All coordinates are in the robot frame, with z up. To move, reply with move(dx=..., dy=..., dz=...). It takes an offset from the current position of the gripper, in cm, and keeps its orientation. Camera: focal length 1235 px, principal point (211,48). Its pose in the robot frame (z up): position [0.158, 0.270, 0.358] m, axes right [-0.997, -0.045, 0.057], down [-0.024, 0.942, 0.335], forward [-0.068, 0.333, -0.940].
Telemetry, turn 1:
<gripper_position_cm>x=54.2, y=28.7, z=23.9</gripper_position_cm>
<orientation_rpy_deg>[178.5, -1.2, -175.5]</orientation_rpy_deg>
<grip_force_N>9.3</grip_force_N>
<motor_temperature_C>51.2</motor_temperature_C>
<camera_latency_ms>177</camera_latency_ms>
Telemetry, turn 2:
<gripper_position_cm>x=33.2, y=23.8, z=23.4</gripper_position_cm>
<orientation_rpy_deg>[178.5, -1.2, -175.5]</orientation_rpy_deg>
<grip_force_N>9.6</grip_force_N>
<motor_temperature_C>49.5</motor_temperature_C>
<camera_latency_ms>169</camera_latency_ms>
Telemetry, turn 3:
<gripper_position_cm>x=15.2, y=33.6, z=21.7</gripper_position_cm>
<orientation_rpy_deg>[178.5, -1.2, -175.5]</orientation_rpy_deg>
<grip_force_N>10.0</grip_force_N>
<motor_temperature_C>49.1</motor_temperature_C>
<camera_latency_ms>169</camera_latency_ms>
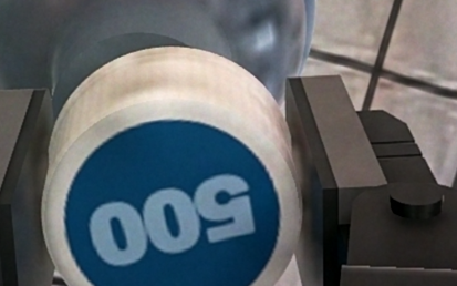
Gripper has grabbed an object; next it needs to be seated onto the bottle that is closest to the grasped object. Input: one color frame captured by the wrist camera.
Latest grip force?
10.0 N
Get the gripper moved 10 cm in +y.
move(dx=0.0, dy=10.0, dz=0.0)
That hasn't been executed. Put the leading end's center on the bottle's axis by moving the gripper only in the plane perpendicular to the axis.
move(dx=0.4, dy=0.0, dz=0.0)
